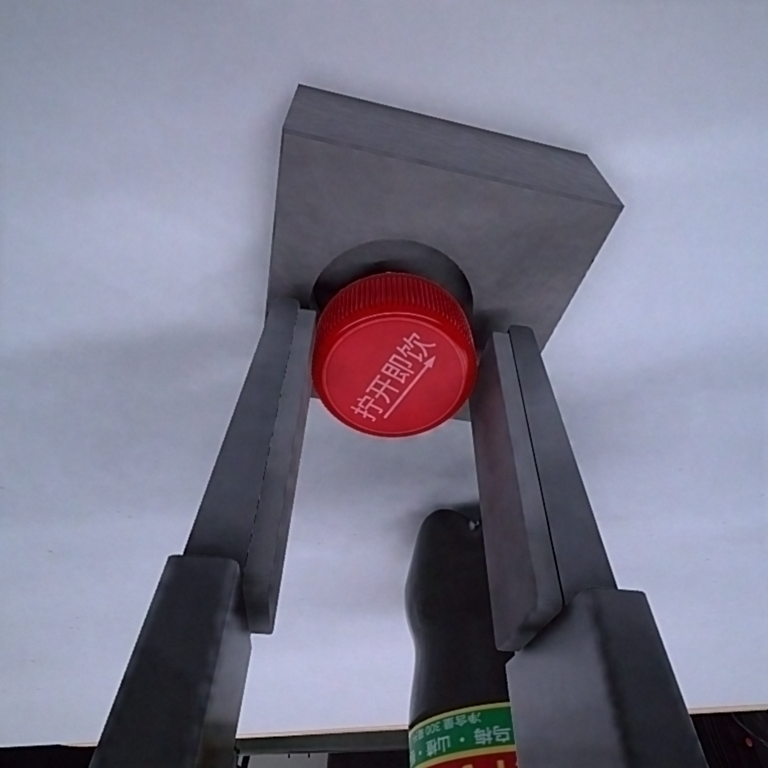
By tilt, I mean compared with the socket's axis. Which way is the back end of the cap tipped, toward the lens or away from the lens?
Toward the lens
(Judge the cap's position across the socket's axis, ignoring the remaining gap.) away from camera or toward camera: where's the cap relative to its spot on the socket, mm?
away from camera, 4.4 mm
